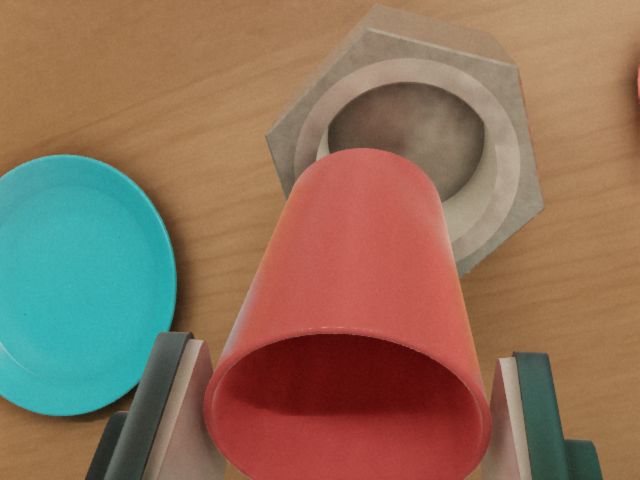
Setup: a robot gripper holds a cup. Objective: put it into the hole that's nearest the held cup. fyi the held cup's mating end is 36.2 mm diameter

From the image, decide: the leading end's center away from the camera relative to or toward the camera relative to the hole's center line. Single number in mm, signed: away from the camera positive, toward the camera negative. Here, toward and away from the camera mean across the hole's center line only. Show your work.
Leading end at (364, 213), hole at (405, 172)
Gap along the axis ≈ 9.6 mm
Pushed straight in, it lands at (366, 197)
Its miss has a component of 28.1 px away from the camera
Scale that way ≈ 4.48 px/mm
Offset = 28.1 / 4.48 = 6.3 mm
Final answer: 6.3
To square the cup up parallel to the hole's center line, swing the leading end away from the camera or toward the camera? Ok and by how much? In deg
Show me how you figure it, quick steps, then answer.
Leading end at (364, 213)
50 mm back along its center line: (346, 412)
If it were straight, that would be at (345, 342)
The difference has a component of 75.7 px away from the camera
At about 5.86 px/mm, that's 75.7 / 5.86 = 12.9 mm
Its tail end leans asin(12.9 / 50) = 15° that way, so its leading end points toward the camera
Final answer: away, 15 degrees
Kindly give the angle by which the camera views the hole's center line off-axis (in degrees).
18 degrees
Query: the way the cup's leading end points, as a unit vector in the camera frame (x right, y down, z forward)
[0.10, -0.62, 0.78]
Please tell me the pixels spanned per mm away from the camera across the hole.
4.6
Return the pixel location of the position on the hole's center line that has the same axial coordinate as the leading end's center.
(405, 187)
